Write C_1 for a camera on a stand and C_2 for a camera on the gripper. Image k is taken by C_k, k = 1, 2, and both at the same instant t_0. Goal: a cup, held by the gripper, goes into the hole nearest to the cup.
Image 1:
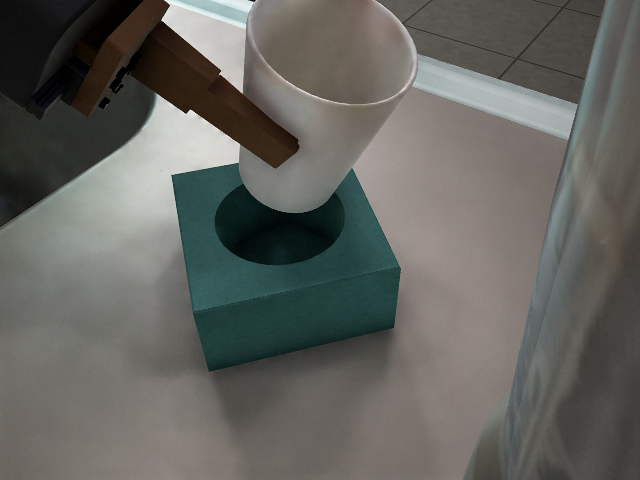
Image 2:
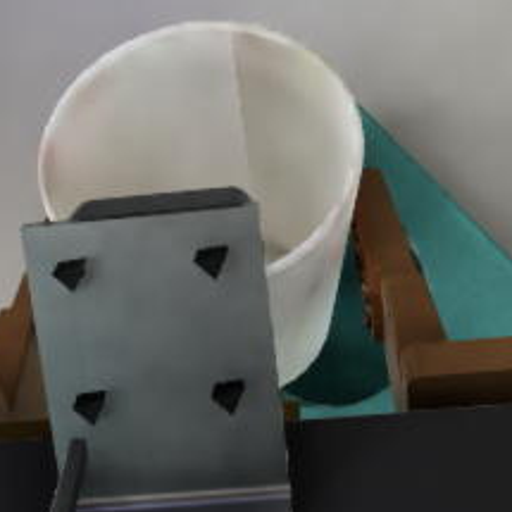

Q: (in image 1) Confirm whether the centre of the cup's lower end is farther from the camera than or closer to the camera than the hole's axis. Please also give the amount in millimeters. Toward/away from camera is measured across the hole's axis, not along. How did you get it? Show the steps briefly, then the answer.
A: Leading end at [287, 172], hole at [279, 216]
Gap along the axis ≈ 9.5 mm
Pushed straight in, it lands at [289, 188]
Its miss has a component of 27.3 px farther from the camera
Scale that way ≈ 1.53 px/mm
Offset = 27.3 / 1.53 = 17.8 mm
=> Farther, 17.8 mm

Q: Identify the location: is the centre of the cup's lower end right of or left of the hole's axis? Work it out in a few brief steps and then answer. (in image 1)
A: Leading end at [287, 172], hole at [279, 216]
Gap along the axis ≈ 9.5 mm
Pushed straight in, it lands at [289, 188]
Its miss has a component of 11.3 px right
Scale that way ≈ 2.26 px/mm
Offset = 11.3 / 2.26 = 5.0 mm
=> Right

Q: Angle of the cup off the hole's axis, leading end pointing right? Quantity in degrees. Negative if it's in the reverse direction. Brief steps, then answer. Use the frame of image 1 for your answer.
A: Leading end at [287, 172]
50 mm back along its center line: [316, 93]
If it were straight, that would be at [280, 71]
The difference has a component of 33.3 px right
At about 2.63 px/mm, that's 33.3 / 2.63 = 12.7 mm
Its tail end leans asin(12.7 / 50) = 15° that way, so its leading end points left
=> -15

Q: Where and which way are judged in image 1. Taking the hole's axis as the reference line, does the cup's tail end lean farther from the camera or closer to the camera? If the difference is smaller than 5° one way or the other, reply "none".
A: Closer
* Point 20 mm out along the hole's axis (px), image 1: [276, 181]
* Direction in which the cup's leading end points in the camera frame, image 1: [-0.26, 0.50, 0.83]
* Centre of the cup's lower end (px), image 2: [243, 311]
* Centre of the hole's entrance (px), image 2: [318, 294]
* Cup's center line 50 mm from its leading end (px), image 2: [216, 212]
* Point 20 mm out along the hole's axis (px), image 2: [308, 286]
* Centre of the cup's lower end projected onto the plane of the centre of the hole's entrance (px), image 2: [250, 314]

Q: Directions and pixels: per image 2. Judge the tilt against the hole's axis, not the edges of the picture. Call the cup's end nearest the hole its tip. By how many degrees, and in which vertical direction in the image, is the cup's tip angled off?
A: 20° down

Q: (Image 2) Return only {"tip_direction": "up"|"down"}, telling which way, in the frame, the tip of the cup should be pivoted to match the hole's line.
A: {"tip_direction": "up"}
